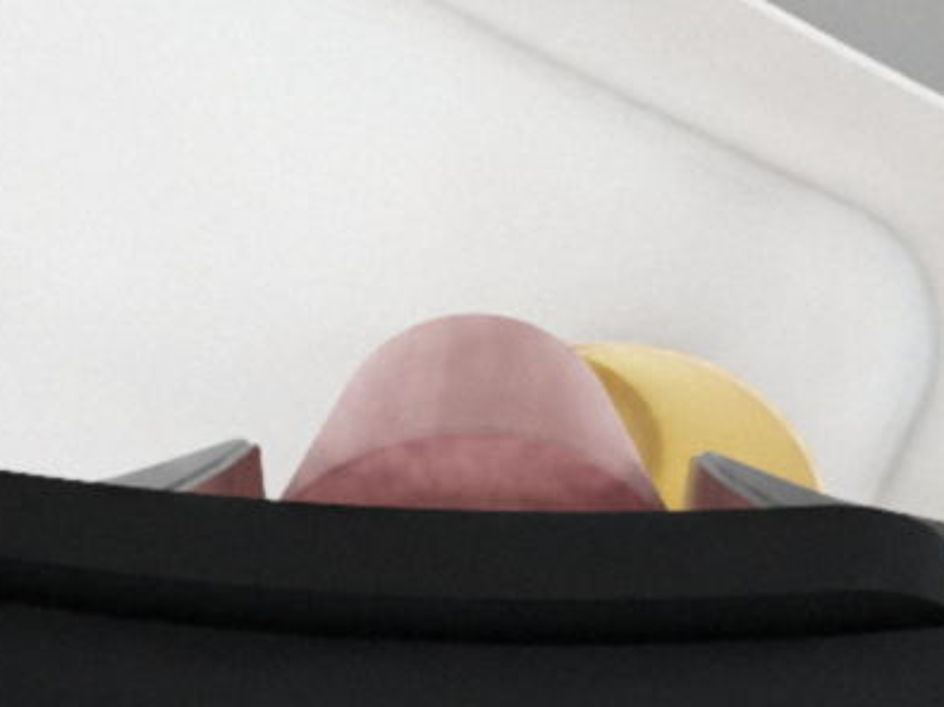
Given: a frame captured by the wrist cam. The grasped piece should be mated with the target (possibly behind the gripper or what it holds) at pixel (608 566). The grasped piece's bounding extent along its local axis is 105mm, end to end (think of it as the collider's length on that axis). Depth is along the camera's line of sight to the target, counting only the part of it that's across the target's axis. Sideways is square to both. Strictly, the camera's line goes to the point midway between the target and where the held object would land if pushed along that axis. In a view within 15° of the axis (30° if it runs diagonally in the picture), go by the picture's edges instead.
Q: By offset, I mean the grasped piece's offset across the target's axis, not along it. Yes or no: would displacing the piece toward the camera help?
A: No

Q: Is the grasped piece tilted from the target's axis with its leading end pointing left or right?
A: Right

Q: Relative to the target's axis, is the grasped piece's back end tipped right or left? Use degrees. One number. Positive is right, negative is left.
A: -6

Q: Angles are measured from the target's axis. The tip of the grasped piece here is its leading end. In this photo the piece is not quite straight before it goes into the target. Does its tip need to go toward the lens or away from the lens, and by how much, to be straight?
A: Toward the lens, 5°

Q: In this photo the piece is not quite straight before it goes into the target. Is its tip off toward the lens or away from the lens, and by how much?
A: Away from the lens, 5°

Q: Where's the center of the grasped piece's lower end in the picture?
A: (475, 449)

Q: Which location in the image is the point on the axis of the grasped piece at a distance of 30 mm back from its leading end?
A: (474, 490)

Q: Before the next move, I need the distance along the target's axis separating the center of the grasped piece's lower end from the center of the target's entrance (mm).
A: 6.6 mm

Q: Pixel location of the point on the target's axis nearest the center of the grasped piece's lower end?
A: (617, 577)

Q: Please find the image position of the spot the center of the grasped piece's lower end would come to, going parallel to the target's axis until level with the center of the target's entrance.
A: (470, 440)

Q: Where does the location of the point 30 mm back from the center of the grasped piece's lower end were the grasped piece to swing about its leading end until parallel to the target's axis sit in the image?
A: (502, 492)

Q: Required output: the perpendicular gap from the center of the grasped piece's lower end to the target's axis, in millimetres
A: 31.6 mm
